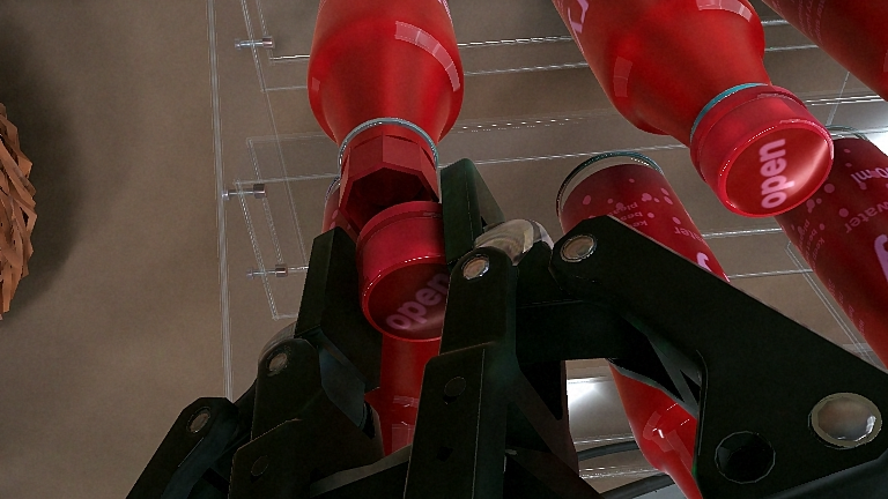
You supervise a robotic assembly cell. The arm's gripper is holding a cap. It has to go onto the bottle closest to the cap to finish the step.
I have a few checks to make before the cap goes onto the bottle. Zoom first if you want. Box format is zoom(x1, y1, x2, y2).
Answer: zoom(260, 110, 490, 340)
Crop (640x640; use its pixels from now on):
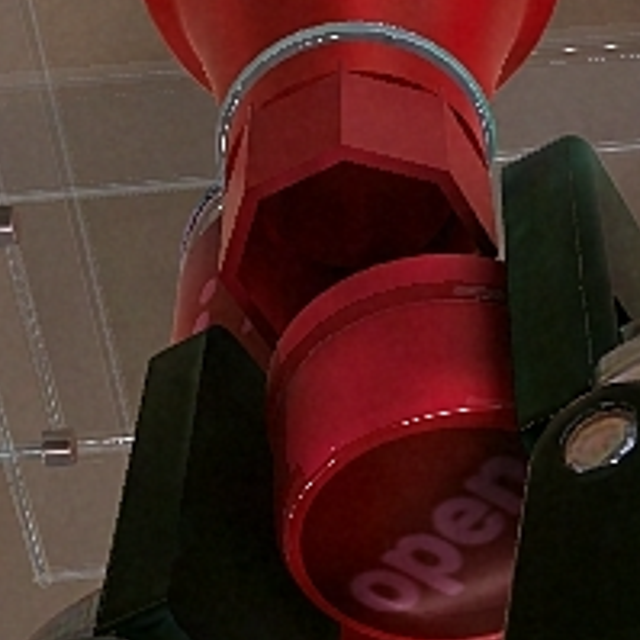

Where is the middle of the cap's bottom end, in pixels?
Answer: [438, 388]

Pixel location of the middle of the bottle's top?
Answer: [358, 264]

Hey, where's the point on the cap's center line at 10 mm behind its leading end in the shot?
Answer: [447, 472]

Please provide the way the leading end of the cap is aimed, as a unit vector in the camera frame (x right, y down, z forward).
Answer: [-0.10, -0.68, 0.73]

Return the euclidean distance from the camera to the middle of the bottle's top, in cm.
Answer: 16.4 cm

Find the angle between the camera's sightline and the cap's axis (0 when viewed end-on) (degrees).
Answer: 43

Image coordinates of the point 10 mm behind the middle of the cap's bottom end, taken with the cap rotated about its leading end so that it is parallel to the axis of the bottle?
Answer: [444, 466]

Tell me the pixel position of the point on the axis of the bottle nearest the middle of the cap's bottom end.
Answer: [359, 327]

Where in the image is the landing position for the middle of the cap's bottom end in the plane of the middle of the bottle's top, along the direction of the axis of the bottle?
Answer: [434, 325]

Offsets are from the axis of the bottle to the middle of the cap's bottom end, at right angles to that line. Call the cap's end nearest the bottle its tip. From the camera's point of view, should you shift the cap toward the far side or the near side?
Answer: The near side

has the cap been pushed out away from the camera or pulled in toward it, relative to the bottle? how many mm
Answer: pushed out away from the camera, 6.9 mm

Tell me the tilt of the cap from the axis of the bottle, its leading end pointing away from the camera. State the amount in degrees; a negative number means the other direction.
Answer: -4

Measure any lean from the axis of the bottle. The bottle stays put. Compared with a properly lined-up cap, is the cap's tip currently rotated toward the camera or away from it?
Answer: The tip is rotated 4° toward the camera.
